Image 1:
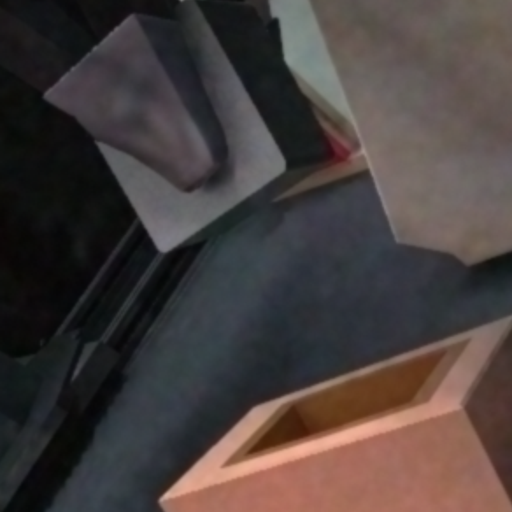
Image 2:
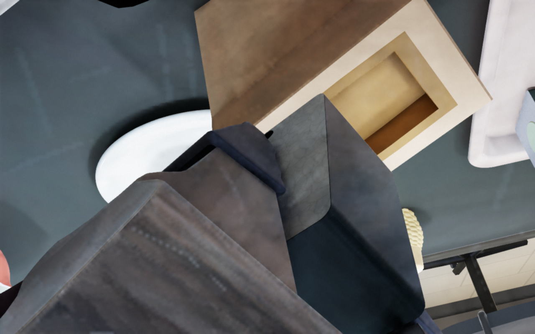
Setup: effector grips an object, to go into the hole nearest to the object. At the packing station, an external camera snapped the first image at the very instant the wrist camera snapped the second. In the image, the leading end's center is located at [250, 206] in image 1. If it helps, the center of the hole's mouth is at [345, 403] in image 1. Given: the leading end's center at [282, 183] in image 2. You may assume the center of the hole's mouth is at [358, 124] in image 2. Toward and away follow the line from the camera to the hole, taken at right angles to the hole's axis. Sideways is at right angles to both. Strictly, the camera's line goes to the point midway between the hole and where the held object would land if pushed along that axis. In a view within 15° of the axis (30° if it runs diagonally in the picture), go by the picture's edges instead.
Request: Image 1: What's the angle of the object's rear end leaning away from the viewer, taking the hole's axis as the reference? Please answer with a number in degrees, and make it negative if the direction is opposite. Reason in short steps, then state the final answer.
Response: If it were straight, the object would be seen about 89° from end-on
It's seen about 98° from end-on
Its rear end leans 98 - 89 = 9° away from the viewer, so its leading end points toward the viewer
Answer: 9
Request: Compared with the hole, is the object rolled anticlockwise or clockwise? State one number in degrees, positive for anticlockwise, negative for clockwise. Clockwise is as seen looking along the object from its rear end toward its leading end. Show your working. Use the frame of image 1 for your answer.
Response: Across its leading end, its midline runs from [191, 246] to [315, 162]
Matched to the hole, that would run from [192, 246] to [314, 162]
So it's rolled about 1° anticlockwise
Answer: 1
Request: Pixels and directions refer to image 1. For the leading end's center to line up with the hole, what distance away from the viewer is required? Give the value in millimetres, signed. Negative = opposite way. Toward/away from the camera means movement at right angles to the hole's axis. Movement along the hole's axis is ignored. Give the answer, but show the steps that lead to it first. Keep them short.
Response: Image 1: leading end at [250, 206], hole at [345, 403]
Image 2: leading end at [282, 183], hole at [358, 124]
Let g be the gap along the axis, d the offset away from image 1's camera, and s the offset to the right in image 1
s ≈ 1.8 mm
In image 1 it looks 45.8 mm out along the axis: 0.97 g + 0.26 d = 45.8
In image 2 it looks 3.4 mm out along the axis: 0.53 g - 0.6 d - 0.6 s = 3.4
Solving: g = 39.8 mm, d = 27.7 mm
Answer: -27.7
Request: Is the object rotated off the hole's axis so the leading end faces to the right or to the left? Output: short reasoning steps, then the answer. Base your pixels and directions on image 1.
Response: Leading end at [250, 206]
10 mm back along its center line: [226, 163]
If it were straight, that would be at [226, 162]
The difference has a component of 1.4 px to the left
At about 4.83 px/mm, that's 1.4 / 4.83 = 0.3 mm
Its rear end leans asin(0.3 / 10) = 2° that way, so its leading end points to the right
Answer: Right
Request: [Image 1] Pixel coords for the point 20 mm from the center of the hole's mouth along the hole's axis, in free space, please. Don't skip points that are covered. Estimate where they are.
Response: [296, 311]
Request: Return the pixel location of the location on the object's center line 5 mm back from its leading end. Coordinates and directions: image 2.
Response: [281, 198]
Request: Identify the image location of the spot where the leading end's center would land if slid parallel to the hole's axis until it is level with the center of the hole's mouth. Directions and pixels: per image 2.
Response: [262, 96]
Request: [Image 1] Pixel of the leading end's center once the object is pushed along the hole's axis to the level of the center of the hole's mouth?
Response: [337, 370]
